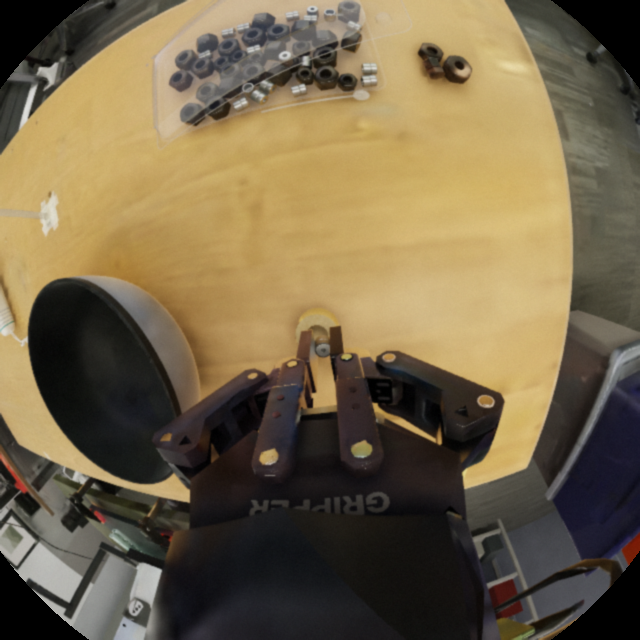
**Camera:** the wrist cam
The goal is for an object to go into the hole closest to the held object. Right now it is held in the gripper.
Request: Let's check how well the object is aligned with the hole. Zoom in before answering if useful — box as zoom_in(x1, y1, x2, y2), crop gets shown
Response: zoom_in(290, 280, 390, 380)
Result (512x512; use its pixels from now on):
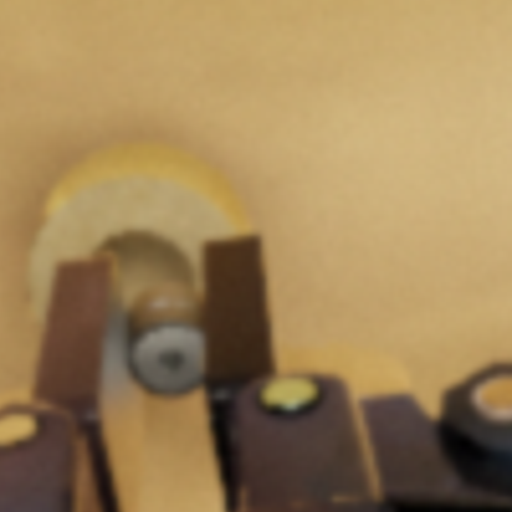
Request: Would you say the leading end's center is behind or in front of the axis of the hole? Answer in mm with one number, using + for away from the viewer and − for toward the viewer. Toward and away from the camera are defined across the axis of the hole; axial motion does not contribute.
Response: -5
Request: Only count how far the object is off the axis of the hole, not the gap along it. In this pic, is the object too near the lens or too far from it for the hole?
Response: Too near
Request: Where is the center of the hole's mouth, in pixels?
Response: (138, 282)
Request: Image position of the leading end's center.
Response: (170, 319)
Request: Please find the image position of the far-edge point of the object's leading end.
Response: (164, 357)
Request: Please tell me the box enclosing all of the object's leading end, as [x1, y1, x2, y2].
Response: [127, 280, 213, 357]
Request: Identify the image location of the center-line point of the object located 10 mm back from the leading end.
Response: (171, 359)
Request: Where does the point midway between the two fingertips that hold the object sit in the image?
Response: (171, 323)
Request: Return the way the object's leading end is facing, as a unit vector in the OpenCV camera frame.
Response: [0.00, -0.38, 0.92]
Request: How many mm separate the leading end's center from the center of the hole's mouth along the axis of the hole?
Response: 23 mm
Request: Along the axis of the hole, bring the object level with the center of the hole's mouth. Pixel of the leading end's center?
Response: (177, 253)
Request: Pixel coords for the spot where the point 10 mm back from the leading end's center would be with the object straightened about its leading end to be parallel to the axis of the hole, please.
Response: (166, 354)
